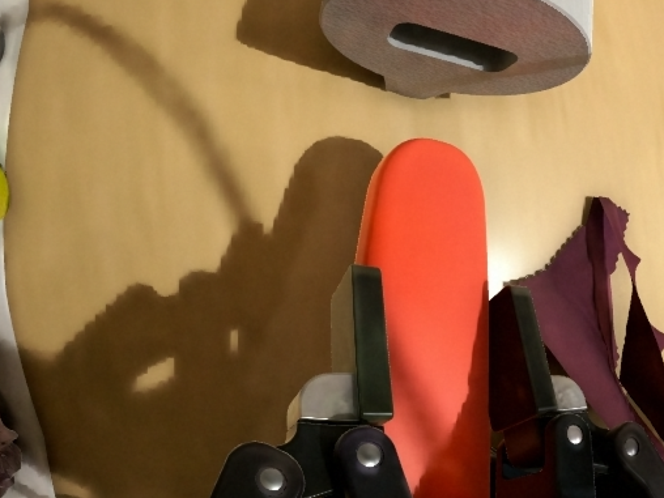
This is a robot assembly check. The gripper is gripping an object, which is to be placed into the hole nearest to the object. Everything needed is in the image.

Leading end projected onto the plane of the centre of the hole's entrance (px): (442, 69)

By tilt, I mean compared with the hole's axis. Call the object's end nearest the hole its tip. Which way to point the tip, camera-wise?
Toward the camera.

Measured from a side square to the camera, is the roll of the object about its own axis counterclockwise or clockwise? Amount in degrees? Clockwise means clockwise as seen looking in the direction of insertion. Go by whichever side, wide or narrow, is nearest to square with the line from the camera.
Clockwise, 24 deg
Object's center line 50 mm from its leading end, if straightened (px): (406, 306)

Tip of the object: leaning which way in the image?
Left
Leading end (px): (429, 147)
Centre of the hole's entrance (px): (452, 49)

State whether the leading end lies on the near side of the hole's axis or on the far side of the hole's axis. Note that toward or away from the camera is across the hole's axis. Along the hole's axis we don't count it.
Far side

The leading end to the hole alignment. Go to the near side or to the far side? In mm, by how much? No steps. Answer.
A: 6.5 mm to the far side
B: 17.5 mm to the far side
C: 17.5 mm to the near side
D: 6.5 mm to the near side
C
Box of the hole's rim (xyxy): [387, 23, 517, 72]

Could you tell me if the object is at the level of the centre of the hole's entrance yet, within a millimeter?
No

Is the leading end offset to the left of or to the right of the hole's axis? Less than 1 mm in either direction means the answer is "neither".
Left

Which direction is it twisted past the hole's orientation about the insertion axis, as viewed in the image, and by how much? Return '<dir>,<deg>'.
clockwise,6

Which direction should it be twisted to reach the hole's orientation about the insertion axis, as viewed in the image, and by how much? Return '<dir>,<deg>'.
counterclockwise,6
